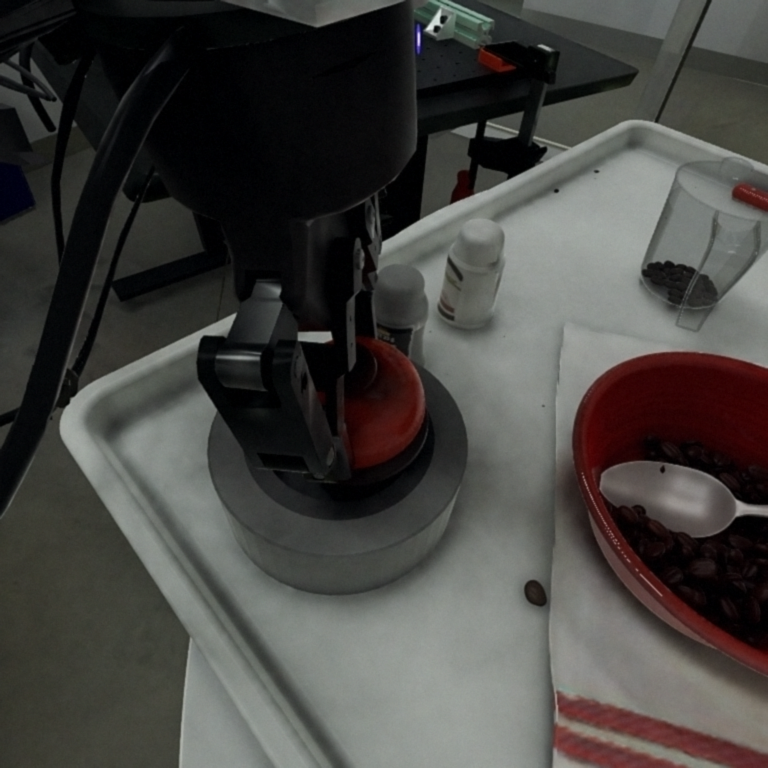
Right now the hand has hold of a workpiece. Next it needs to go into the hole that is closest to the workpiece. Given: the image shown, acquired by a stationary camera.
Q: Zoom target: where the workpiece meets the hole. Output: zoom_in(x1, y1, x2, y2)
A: zoom_in(130, 230, 480, 580)
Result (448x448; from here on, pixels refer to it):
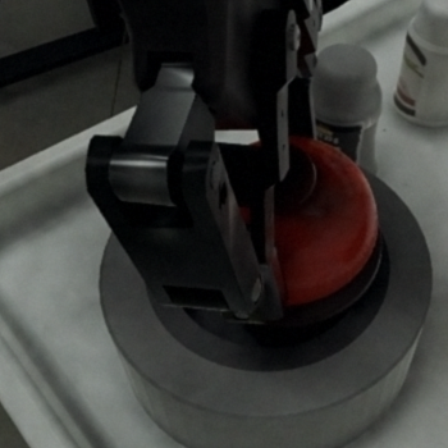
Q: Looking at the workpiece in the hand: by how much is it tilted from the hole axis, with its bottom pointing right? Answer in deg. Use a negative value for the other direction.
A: 2.5
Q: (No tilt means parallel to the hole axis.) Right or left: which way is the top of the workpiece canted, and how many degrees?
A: Left, 2.5 degrees
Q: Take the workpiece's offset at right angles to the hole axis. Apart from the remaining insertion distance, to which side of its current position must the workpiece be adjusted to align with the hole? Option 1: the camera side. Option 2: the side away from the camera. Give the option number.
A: 1
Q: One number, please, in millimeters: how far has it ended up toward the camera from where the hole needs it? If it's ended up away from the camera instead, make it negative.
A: -4 mm
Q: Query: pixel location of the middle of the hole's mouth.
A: (269, 258)
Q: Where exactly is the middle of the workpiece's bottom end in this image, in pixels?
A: (287, 243)
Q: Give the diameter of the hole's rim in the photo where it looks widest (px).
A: 197
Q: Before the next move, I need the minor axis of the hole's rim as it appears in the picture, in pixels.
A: 161
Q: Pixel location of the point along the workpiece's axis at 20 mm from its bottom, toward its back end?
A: (285, 211)
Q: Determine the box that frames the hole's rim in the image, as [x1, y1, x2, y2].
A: [169, 185, 366, 347]
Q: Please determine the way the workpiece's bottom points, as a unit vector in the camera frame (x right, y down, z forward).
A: [-0.01, 0.64, 0.77]
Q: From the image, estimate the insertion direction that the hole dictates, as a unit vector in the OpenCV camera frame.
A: [-0.05, 0.65, 0.76]
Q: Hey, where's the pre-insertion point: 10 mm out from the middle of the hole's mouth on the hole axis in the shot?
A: (268, 242)
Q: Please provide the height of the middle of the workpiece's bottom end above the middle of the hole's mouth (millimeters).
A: 4
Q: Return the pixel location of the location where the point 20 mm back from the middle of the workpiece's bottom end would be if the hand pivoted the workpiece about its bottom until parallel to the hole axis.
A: (287, 210)
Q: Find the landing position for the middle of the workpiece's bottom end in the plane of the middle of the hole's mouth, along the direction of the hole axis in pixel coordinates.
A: (286, 249)
